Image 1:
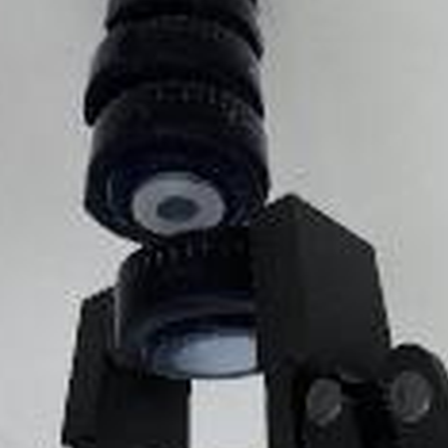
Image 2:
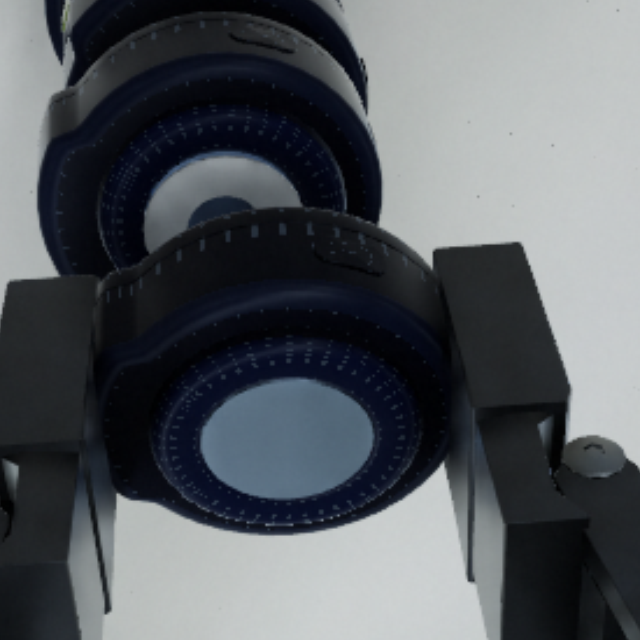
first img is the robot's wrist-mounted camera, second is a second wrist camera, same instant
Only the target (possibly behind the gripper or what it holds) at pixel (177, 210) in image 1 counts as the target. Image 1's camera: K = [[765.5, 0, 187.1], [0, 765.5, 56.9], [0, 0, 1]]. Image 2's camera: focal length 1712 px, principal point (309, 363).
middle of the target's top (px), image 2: (224, 229)
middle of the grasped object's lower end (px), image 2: (268, 337)
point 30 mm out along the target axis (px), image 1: (170, 405)
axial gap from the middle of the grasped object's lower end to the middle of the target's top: 10.0 mm
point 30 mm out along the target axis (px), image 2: (255, 439)
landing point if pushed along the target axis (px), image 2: (257, 274)
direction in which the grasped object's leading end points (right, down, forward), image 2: [-0.07, -0.70, 0.71]
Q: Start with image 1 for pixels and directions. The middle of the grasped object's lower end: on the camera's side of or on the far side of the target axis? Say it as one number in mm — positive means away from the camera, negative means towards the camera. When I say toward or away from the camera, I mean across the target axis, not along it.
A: +1.7
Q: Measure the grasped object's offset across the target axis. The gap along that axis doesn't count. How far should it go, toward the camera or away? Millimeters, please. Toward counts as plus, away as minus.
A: +1.7 mm
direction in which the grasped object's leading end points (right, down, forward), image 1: [-0.05, -0.76, 0.64]
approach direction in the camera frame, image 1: [0.02, -0.66, 0.75]
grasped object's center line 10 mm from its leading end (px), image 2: (274, 423)
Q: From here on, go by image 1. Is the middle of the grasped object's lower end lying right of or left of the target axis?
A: right
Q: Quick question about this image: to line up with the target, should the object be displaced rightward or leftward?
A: It should be displaced leftward.
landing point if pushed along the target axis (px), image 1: (212, 217)
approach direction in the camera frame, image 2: [-0.11, -0.58, 0.81]
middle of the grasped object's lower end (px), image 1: (212, 273)
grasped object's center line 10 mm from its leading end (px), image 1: (218, 342)
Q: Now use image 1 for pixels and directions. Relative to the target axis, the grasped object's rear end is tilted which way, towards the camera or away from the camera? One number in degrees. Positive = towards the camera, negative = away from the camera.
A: -8
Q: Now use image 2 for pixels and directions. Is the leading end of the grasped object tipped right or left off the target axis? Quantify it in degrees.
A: 4° right
